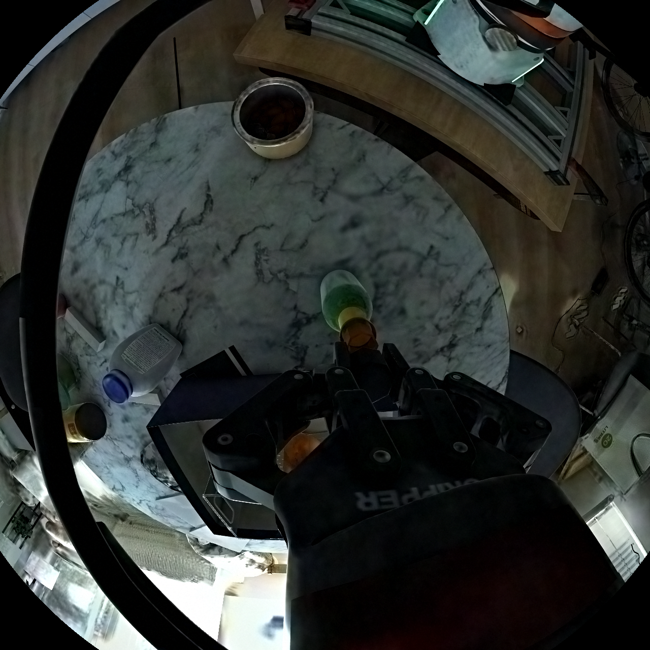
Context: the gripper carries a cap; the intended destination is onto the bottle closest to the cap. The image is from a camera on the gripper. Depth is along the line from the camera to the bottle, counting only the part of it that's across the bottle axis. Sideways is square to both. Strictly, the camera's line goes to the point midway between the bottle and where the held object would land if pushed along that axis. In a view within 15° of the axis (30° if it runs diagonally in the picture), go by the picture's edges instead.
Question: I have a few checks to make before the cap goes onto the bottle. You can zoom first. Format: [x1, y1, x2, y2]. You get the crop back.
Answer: [310, 300, 410, 400]
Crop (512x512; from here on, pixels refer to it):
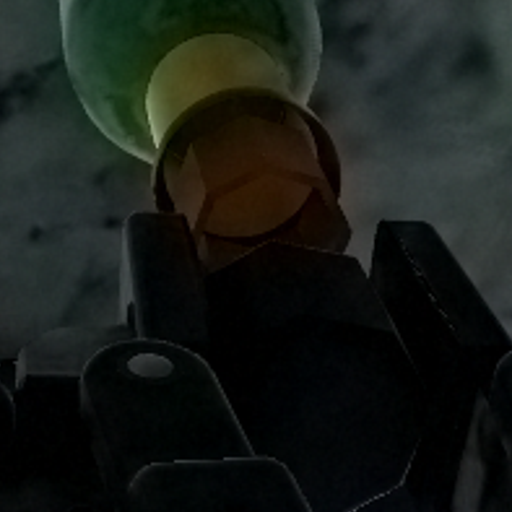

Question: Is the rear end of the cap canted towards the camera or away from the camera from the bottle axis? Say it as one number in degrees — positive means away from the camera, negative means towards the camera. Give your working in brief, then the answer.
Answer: If it were straight, the cap would be seen about 31° from end-on
It's seen about 30° from end-on
Its rear end leans 31 - 30 = 1° towards the camera, so its leading end points away from the camera
=> -1

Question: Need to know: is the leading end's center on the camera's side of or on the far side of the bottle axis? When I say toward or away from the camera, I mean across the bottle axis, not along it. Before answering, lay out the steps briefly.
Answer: Leading end at (279, 336), bottle at (270, 241)
Gap along the axis ≈ 19.2 mm
Pushed straight on, it lands at (255, 265)
Its miss has a component of 17.3 px away from the camera
Scale that way ≈ 6.8 px/mm
Offset = 17.3 / 6.8 = 2.5 mm
=> far side

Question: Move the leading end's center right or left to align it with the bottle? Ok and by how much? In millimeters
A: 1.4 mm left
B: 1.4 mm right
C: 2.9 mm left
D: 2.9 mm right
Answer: D
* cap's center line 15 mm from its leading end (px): (302, 402)
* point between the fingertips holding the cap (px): (269, 287)
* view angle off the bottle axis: 27 degrees
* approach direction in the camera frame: [-0.04, -0.35, 0.94]
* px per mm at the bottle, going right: 7.7
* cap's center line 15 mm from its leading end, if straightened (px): (302, 403)
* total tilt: 1 degree
